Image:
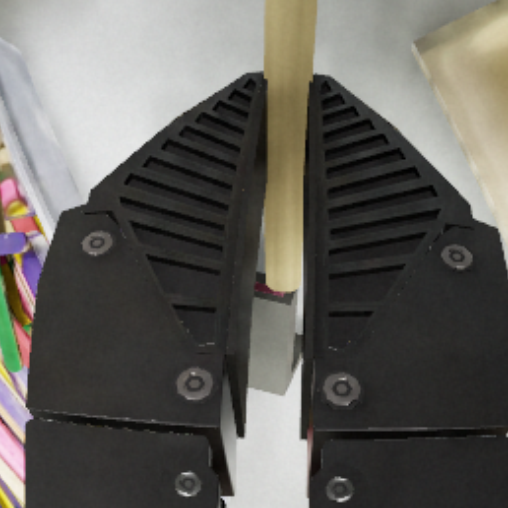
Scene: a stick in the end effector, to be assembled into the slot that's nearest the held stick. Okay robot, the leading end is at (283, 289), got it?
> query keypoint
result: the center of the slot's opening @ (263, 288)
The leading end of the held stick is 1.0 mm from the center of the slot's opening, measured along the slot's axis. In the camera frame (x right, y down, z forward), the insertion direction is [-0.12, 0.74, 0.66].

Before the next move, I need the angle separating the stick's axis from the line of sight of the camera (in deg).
37
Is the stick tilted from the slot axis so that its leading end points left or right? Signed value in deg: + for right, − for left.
+2
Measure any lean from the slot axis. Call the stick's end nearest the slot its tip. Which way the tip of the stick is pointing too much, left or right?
It points too much to the right.
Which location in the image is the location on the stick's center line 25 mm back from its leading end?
(284, 227)
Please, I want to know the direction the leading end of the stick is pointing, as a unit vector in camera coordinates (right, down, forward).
[-0.09, 0.69, 0.72]
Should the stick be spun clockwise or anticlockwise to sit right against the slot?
clockwise
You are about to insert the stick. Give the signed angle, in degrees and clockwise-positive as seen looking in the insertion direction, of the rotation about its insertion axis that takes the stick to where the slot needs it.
+12°
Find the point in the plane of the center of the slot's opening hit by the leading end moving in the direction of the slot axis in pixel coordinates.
(283, 292)
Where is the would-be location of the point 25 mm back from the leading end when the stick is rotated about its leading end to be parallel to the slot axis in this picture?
(287, 222)
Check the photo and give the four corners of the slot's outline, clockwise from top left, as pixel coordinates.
(247, 280), (283, 289), (280, 295), (244, 287)
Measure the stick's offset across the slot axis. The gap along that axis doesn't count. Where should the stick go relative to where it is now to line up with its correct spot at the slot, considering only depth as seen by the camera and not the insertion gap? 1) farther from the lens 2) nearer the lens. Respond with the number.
1
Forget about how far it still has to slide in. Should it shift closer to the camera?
No
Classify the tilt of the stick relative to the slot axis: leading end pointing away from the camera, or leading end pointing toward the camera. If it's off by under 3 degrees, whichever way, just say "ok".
Away
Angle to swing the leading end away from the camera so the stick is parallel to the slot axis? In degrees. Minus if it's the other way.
-4
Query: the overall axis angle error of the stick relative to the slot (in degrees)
5
